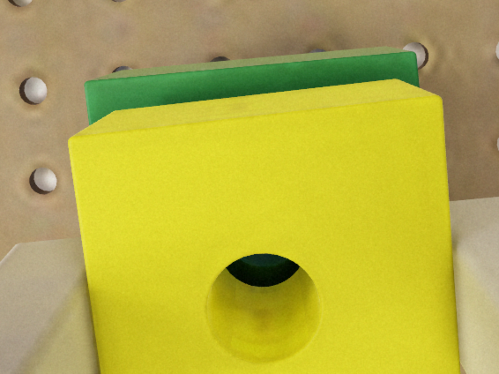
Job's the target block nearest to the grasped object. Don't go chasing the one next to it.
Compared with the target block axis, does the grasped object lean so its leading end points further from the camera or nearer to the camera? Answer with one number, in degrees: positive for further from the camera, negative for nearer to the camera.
0
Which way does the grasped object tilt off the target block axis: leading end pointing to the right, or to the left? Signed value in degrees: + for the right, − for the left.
-1
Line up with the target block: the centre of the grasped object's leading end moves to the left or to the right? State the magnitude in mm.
0 mm
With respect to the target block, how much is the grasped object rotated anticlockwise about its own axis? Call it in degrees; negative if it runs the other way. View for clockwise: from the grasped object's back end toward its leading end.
1
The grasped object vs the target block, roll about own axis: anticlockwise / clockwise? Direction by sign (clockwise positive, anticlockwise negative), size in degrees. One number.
-1
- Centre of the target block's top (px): (269, 233)
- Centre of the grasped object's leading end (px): (271, 243)
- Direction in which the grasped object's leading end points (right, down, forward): [-0.01, -0.13, 0.99]
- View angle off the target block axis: 16 degrees
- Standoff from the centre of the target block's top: 7 mm
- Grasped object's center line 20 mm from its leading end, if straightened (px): (272, 283)
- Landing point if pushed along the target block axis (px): (271, 232)
